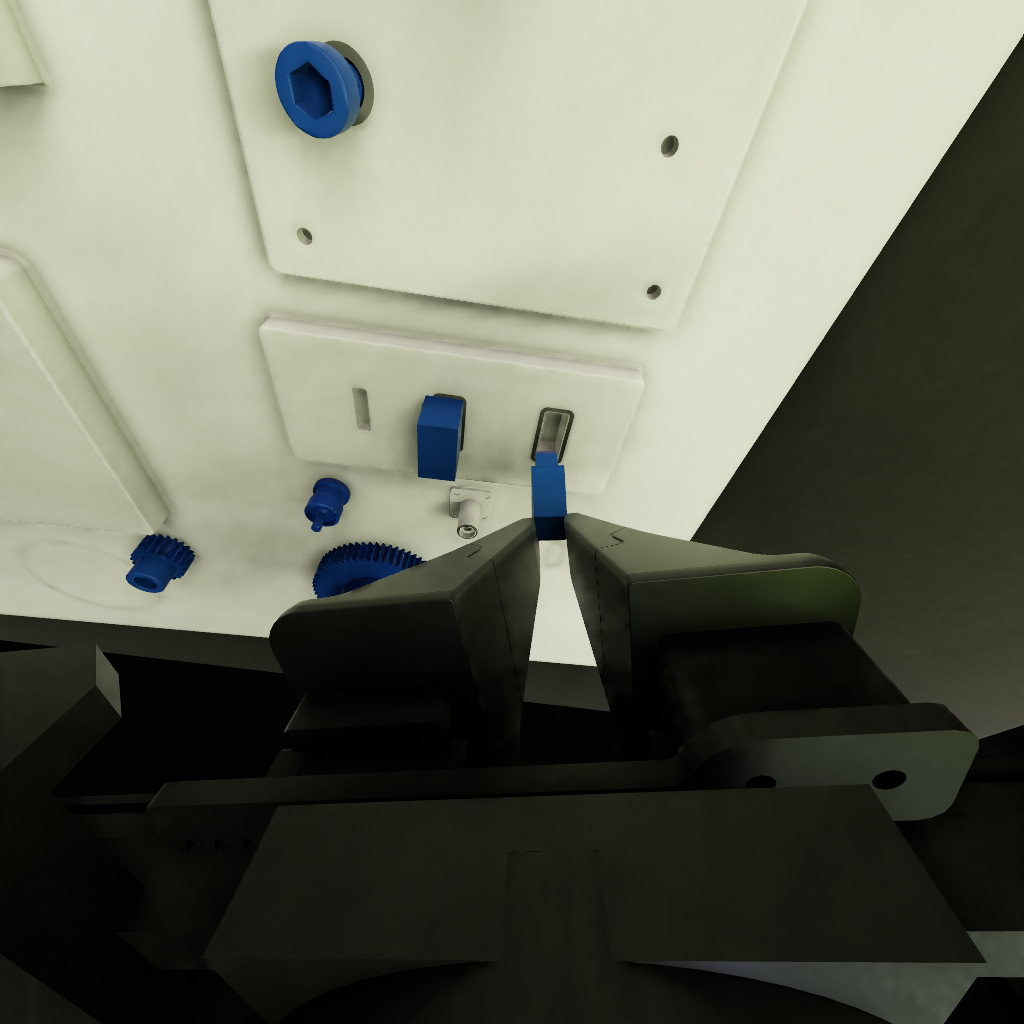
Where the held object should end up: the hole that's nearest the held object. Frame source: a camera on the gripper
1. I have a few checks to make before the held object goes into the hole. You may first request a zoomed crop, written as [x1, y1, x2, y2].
[470, 370, 650, 550]
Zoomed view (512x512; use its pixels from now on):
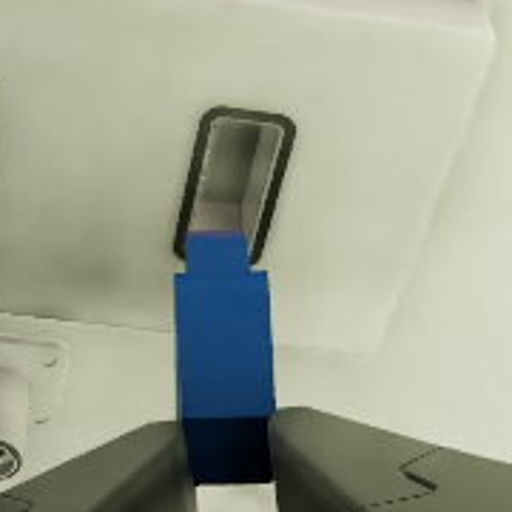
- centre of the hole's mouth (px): (231, 192)
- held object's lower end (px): (214, 296)
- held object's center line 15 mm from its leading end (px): (222, 381)
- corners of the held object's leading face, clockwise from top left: (185, 231), (246, 229), (241, 355), (185, 357)
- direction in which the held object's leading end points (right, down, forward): [0.00, -0.67, 0.74]
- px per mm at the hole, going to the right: 8.3
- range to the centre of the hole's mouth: 15.7 cm
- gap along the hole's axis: 14.3 mm
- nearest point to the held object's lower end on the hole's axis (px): (236, 268)
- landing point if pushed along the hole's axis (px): (211, 219)
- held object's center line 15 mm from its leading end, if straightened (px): (218, 388)

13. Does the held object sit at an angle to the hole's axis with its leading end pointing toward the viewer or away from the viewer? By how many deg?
away, 4°

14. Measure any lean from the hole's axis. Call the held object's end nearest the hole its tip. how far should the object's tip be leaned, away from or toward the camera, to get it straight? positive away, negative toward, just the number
-4°

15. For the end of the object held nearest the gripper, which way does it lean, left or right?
right

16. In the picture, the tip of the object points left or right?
left

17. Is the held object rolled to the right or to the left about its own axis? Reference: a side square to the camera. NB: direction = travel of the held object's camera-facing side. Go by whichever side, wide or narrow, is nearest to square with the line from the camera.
right

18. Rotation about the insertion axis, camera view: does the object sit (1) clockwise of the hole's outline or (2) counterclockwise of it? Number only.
2

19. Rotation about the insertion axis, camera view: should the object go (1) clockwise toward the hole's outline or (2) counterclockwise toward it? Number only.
1

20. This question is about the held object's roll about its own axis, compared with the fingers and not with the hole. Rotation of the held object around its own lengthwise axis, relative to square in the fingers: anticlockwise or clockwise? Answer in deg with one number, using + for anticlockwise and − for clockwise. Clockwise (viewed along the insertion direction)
-7

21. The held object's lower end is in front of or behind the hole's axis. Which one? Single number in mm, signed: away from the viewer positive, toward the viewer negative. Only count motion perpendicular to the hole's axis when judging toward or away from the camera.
4.0
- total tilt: 4°
